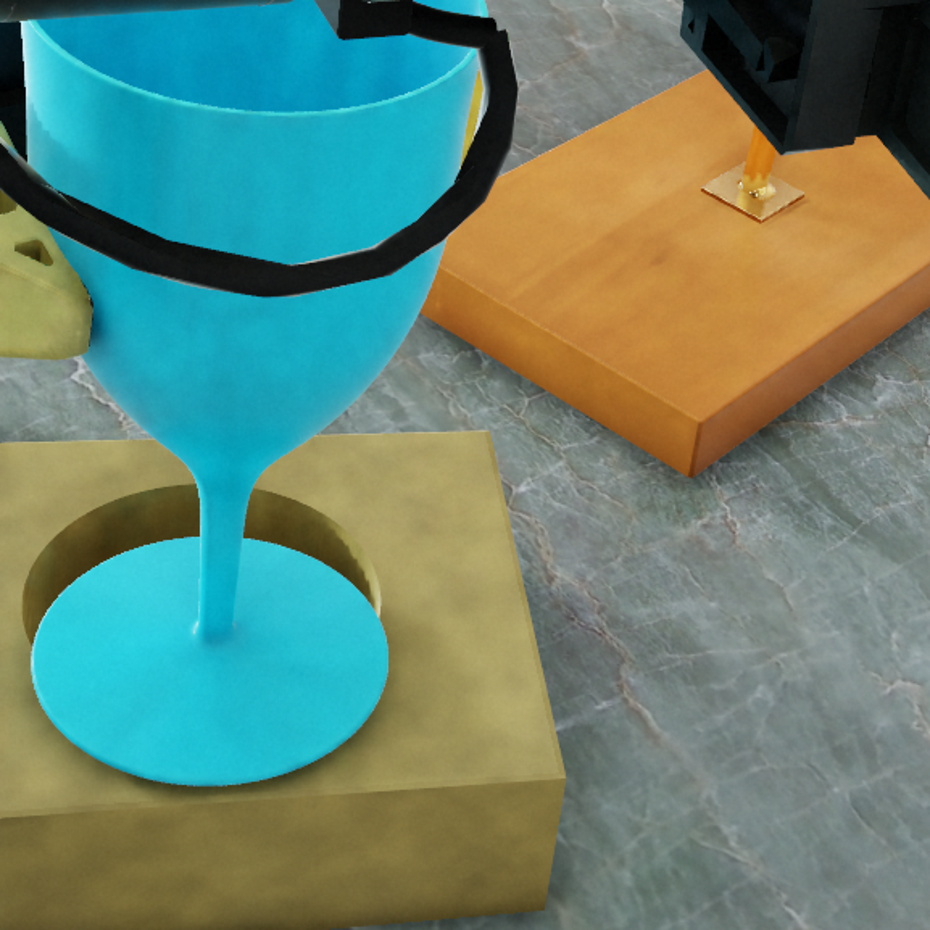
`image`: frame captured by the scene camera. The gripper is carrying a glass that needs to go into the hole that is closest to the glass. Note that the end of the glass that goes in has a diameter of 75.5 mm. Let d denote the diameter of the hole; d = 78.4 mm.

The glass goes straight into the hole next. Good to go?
No. Shift the glass 2.5 mm left and 21.1 mm farther from the camera. Then guide it straight in.
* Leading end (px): (213, 656)
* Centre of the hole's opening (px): (204, 596)
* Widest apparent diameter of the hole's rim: 359 px
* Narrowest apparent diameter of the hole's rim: 240 px
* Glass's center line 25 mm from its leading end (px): (218, 572)
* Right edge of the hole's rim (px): (380, 598)
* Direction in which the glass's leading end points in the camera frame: [-0.18, 0.82, 0.54]
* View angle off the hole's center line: 47°
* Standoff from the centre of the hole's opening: 2.0 mm
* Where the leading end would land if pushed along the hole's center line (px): (213, 663)
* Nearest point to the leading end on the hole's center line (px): (205, 590)
